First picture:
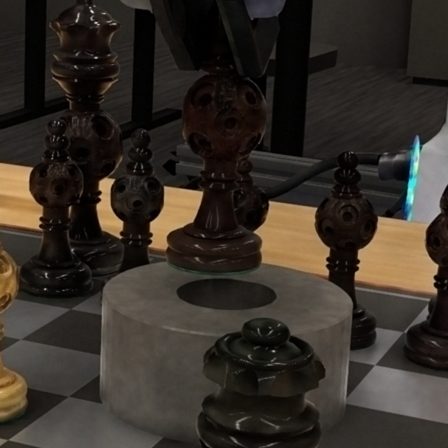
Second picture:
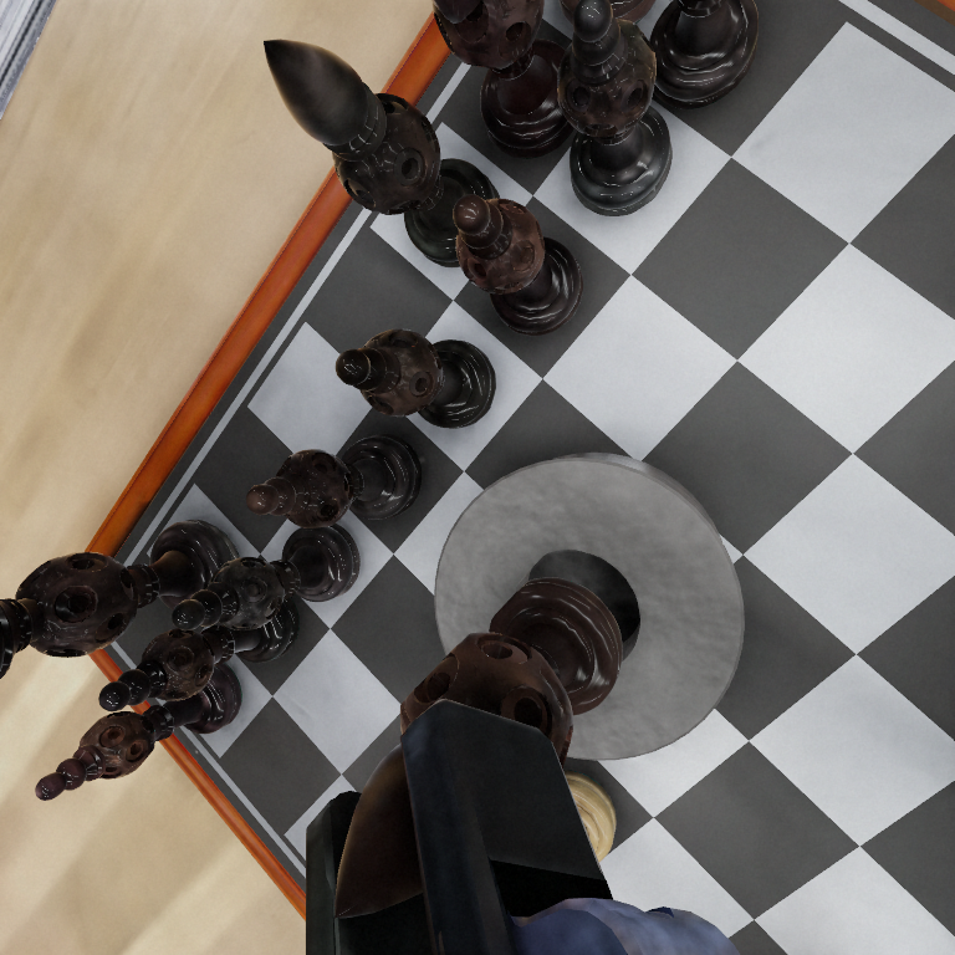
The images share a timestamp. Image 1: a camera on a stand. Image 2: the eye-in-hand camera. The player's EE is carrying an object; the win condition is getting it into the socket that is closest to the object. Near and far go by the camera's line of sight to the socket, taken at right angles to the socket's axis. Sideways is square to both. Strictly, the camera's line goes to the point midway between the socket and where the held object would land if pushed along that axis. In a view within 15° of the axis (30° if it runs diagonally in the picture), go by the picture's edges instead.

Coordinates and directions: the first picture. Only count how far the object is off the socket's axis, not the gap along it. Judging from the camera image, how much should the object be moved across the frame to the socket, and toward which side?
5.0 mm toward the right
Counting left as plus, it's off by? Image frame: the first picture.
5.0 mm
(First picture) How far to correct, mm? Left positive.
-5.0 mm
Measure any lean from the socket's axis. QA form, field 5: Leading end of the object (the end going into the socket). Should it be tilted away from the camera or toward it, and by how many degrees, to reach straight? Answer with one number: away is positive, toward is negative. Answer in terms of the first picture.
4.2°
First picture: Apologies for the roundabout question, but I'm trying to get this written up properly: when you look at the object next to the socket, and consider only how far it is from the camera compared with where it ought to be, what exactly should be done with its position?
Move it closer to the camera
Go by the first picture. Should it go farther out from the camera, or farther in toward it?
Farther in toward the camera, 0.8 mm.
